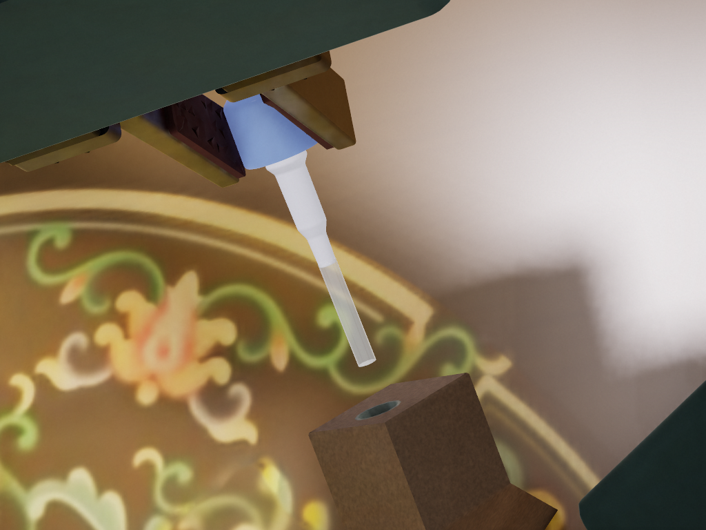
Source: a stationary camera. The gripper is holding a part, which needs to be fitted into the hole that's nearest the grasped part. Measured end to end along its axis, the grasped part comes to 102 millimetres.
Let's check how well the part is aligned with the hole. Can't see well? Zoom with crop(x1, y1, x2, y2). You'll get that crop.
crop(260, 230, 490, 460)
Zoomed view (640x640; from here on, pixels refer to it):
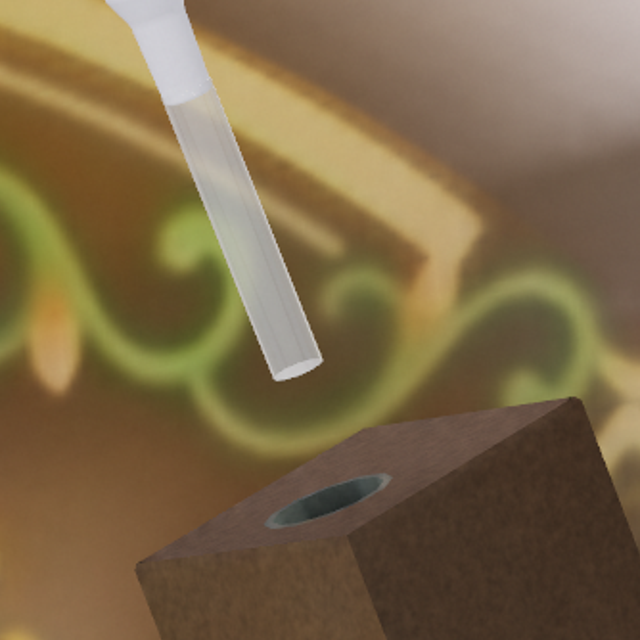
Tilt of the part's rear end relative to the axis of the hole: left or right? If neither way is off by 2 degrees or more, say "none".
none
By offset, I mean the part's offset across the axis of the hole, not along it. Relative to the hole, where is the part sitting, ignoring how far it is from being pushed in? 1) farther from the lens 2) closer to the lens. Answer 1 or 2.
2
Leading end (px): (298, 369)
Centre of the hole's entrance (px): (328, 500)
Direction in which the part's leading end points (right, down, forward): [0.36, 0.91, 0.19]
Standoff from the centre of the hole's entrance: 14.1 mm
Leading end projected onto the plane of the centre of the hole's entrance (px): (353, 512)
